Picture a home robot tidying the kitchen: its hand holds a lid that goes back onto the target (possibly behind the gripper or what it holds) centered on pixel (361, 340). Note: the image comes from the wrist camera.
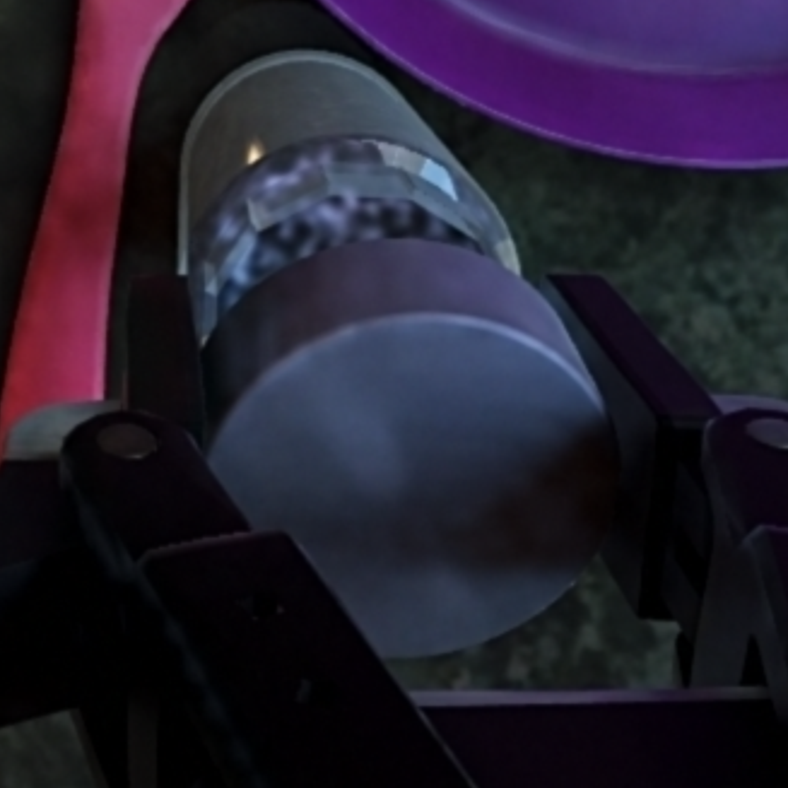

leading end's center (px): (380, 409)
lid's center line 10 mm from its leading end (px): (398, 467)
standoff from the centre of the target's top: 7.7 mm
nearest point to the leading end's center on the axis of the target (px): (369, 364)
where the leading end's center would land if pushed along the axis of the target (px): (371, 383)
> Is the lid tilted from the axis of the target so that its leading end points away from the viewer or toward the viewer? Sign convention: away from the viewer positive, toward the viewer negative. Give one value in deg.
-14
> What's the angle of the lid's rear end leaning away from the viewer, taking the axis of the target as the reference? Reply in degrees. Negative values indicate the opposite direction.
14
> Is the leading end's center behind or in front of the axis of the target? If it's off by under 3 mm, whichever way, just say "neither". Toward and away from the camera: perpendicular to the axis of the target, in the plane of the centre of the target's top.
behind
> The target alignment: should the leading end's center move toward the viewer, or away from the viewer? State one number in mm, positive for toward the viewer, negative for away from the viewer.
5.3
